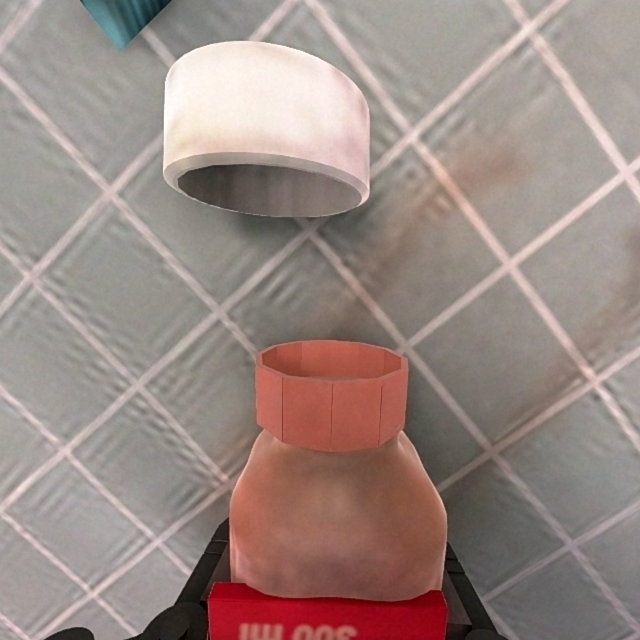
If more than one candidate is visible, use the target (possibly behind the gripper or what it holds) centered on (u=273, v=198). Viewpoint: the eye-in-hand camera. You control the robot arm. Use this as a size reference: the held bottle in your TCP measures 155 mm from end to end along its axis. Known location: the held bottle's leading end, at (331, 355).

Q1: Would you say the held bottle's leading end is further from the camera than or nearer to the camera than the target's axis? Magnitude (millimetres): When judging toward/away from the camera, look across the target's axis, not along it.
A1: 1.5 mm nearer
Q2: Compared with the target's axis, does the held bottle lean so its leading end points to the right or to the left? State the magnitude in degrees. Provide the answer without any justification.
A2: 0°
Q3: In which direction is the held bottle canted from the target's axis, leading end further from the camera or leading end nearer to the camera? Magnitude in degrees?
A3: 1° further
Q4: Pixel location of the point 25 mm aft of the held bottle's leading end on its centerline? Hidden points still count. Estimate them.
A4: (327, 450)
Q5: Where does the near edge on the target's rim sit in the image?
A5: (259, 163)
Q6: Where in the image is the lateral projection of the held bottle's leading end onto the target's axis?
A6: (272, 352)
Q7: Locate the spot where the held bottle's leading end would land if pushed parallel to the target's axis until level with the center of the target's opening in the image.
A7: (337, 199)
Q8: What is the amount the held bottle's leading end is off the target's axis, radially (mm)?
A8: 14.2
